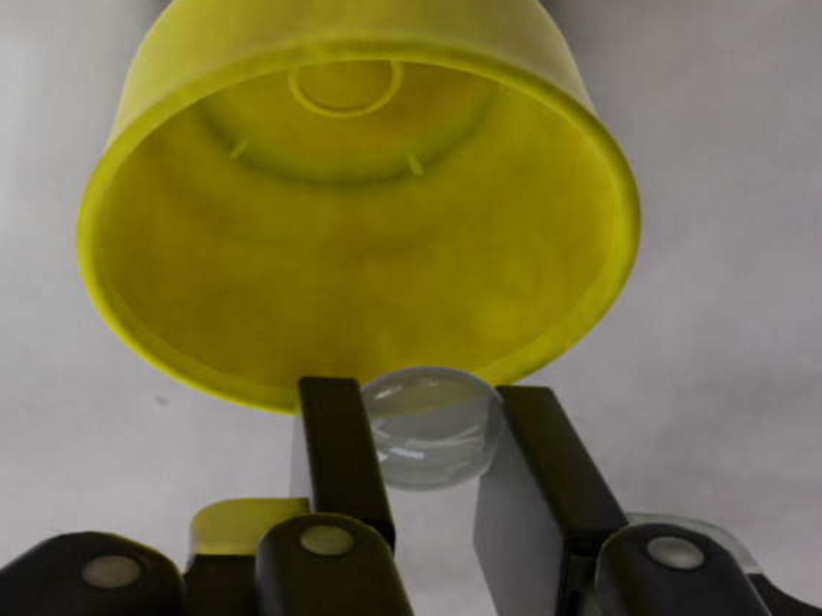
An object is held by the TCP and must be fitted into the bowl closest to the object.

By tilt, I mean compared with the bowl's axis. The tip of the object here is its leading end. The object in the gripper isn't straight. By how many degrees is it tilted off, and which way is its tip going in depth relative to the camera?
4°, tip away from the camera
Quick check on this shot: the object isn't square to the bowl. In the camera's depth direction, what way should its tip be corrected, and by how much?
Toward the camera, 4°
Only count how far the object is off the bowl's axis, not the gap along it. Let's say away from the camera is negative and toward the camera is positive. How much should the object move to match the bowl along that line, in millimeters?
+22 mm
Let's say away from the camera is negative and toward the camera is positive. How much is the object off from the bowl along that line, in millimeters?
-22 mm
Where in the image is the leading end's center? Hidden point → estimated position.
(422, 408)
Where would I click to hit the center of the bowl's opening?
(355, 262)
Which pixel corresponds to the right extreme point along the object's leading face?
(503, 403)
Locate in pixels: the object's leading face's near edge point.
(419, 356)
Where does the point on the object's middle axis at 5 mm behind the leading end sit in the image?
(425, 443)
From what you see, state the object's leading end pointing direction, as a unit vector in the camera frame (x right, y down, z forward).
[0.01, -0.73, 0.68]
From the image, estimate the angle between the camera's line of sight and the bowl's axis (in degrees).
49 degrees
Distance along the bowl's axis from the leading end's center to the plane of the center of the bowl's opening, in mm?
4 mm
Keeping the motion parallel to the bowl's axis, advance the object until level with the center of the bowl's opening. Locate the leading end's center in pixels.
(419, 380)
